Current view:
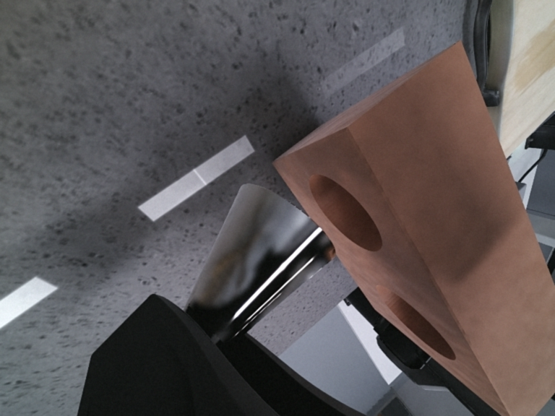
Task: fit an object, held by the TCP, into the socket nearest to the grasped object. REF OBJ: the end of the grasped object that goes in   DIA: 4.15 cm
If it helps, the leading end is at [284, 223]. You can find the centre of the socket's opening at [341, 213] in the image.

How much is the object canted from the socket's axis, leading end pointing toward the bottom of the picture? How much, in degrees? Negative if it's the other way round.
-14
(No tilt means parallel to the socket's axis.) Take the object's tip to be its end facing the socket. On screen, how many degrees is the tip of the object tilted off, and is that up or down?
14°, up
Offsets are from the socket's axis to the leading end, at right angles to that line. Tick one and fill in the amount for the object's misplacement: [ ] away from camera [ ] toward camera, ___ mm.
Toward camera, 16.6 mm
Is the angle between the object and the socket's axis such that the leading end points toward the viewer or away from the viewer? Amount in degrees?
9° away
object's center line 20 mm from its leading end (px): [250, 269]
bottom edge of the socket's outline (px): [374, 251]
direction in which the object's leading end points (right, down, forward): [0.59, -0.74, 0.31]
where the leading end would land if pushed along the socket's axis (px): [334, 183]
